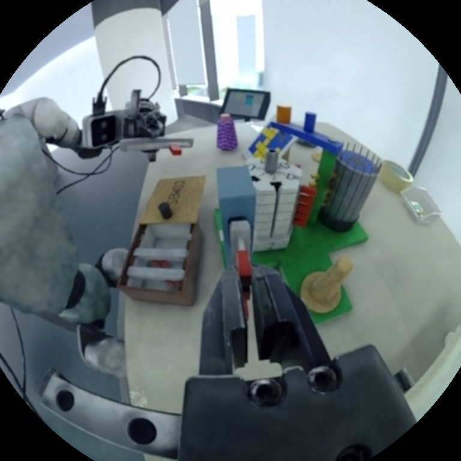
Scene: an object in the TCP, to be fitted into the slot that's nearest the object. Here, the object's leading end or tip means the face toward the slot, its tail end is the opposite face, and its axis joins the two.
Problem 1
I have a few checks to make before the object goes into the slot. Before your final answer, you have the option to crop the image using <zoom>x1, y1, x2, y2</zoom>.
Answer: <zoom>190, 170, 330, 310</zoom>
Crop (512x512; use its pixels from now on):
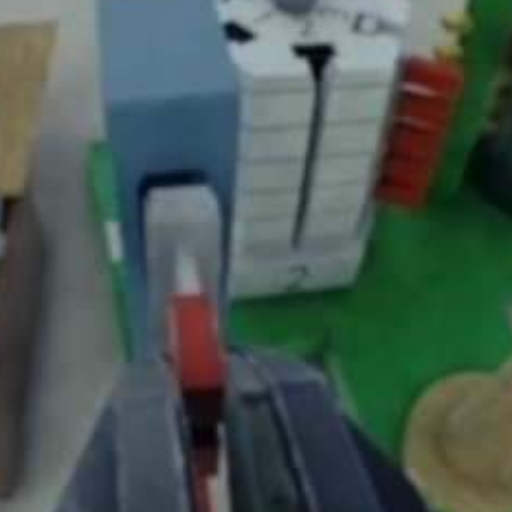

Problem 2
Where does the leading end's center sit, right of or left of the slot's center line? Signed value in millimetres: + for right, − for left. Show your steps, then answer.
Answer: Leading end at [181, 353], slot at [176, 306]
Gap along the axis ≈ 12.6 mm
Pushed straight in, it lands at [174, 302]
Its miss has a component of 2.0 px left
Scale that way ≈ 4.66 px/mm
Offset = 2.0 / 4.66 = 0.4 mm
=> -0.4

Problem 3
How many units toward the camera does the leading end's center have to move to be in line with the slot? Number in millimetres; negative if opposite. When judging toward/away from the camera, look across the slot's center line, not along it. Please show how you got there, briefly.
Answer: Leading end at [181, 353], slot at [176, 306]
Gap along the axis ≈ 12.6 mm
Pushed straight in, it lands at [174, 302]
Its miss has a component of 3.8 px toward the camera
Scale that way ≈ 2.53 px/mm
Offset = 3.8 / 2.53 = 1.5 mm
=> -1.5

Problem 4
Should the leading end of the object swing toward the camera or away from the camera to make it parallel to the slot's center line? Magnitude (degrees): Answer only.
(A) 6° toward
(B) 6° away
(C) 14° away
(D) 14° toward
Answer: D

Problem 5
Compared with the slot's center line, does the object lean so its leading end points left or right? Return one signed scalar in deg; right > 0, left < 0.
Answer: 0

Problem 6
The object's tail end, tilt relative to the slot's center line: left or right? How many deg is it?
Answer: 0°

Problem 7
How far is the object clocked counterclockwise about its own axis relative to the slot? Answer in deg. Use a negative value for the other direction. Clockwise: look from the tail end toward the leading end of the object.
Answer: -1

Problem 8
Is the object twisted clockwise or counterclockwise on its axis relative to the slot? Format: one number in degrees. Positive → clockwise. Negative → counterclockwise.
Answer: 1

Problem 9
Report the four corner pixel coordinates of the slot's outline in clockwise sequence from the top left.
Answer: [135, 175], [210, 168], [202, 387], [155, 392]

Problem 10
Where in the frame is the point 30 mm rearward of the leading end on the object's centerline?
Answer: [196, 477]

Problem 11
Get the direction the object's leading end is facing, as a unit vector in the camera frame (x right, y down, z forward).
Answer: [-0.05, -0.58, 0.81]

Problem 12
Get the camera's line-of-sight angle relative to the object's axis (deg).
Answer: 47°

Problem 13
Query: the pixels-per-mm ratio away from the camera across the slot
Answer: 2.5

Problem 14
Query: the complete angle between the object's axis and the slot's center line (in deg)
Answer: 14°
